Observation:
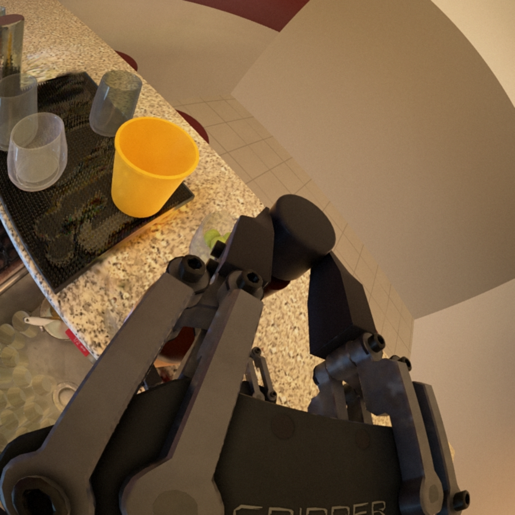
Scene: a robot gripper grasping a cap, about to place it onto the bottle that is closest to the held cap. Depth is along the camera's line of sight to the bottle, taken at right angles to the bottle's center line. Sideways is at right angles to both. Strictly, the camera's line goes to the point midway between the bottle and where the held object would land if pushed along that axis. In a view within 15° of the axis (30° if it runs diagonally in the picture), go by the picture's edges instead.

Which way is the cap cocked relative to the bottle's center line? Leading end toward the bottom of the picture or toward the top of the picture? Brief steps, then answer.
Leading end at (278, 251)
20 mm back along its center line: (303, 225)
If it were straight, that would be at (308, 232)
The difference has a component of 8.3 px toward the top of the picture
At about 2.37 px/mm, that's 8.3 / 2.37 = 3.5 mm
Its rear end leans asin(3.5 / 20) = 10° that way, so its leading end points toward the bottom of the picture
Answer: down

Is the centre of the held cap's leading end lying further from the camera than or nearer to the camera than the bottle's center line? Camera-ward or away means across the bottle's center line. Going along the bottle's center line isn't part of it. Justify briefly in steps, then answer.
Leading end at (278, 251), bottle at (271, 261)
Gap along the axis ≈ 3.2 mm
Pushed straight on, it lands at (274, 254)
Its miss has a component of 6.2 px further from the camera
Scale that way ≈ 1.42 px/mm
Offset = 6.2 / 1.42 = 4.4 mm
Answer: further

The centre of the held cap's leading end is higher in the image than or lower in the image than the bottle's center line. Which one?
higher

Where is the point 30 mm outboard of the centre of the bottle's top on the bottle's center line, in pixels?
(318, 231)

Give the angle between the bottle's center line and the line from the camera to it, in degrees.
47
